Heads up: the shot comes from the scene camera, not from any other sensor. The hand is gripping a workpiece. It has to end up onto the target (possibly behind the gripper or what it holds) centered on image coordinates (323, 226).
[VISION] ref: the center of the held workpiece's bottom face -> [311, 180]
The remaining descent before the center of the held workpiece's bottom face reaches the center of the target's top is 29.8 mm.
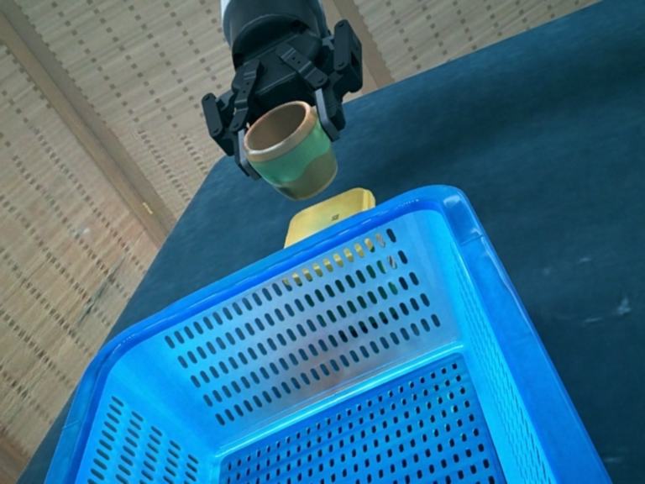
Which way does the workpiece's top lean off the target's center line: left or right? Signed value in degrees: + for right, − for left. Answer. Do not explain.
-3
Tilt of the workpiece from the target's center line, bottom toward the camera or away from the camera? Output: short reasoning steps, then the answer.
If it were straight, the workpiece would be seen about 67° from end-on
It's seen about 59° from end-on
Its top leans 67 - 59 = 8° toward the camera, so its bottom points away from the camera
=> away
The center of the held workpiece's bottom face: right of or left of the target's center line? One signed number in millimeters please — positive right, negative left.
10.6
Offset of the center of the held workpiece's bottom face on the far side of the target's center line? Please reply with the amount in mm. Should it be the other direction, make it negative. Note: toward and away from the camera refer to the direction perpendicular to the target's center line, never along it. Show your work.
Bottom at [311, 180], target at [323, 226]
Gap along the axis ≈ 29.8 mm
Pushed straight on, it lands at [330, 211]
Its miss has a component of 9.9 px away from the camera
Scale that way ≈ 0.58 px/mm
Offset = 9.9 / 0.58 = 17.1 mm
=> 17.1
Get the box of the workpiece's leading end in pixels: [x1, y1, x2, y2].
[285, 159, 338, 201]
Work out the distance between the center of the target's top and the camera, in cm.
56.7 cm
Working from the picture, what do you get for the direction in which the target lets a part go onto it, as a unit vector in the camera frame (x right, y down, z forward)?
[0.47, 0.76, 0.45]
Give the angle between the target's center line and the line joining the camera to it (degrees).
64°
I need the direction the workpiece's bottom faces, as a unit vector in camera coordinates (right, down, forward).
[0.48, 0.67, 0.57]
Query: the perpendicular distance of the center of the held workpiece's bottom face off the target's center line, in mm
20.1 mm
